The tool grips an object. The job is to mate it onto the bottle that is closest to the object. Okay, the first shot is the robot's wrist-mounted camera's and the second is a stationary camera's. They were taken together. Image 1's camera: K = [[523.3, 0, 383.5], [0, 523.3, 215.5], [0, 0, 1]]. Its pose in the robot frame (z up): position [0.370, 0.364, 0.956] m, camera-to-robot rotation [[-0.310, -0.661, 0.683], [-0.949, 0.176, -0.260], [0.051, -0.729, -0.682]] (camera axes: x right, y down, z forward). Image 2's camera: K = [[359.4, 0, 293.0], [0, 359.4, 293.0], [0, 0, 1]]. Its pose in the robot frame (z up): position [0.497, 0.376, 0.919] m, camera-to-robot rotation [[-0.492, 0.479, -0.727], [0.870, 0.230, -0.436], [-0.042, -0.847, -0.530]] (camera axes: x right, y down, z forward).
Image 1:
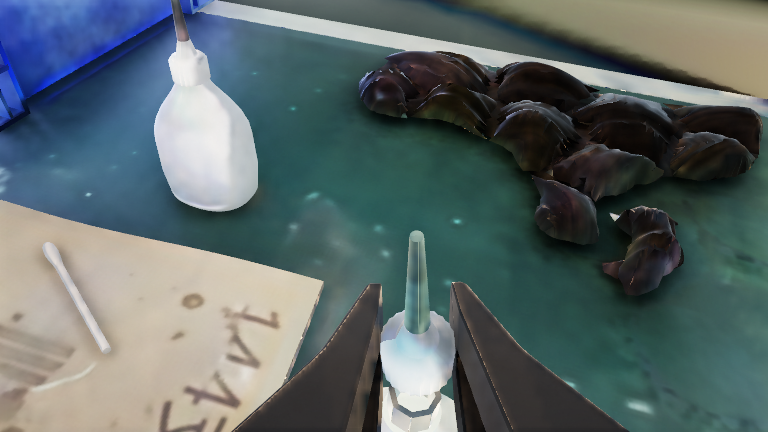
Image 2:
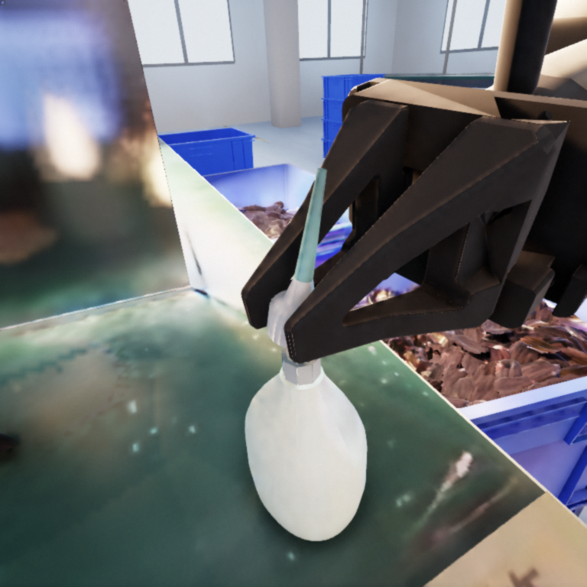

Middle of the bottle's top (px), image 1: [414, 392]
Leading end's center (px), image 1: [417, 360]
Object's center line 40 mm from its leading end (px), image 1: [416, 260]
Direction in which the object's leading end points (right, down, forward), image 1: [0.05, 0.62, 0.78]
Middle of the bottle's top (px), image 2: [300, 353]
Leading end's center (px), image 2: [294, 332]
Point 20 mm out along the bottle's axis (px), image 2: [298, 299]
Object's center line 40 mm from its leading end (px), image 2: [317, 198]
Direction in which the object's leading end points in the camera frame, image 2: [-0.13, 0.85, 0.51]
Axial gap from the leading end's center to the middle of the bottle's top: 0.0096 m
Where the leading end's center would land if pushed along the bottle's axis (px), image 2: [295, 357]
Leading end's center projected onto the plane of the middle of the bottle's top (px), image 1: [413, 382]
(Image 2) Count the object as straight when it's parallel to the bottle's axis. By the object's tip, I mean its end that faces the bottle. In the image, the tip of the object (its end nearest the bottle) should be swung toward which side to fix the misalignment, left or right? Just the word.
right
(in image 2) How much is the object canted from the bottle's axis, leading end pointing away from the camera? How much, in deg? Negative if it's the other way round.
-1
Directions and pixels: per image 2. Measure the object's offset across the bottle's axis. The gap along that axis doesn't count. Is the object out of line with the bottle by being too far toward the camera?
Yes
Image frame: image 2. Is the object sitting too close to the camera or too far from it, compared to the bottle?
Too close
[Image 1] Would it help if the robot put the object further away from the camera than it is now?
No
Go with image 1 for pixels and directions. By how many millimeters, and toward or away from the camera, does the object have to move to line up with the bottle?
2.4 mm toward the camera.
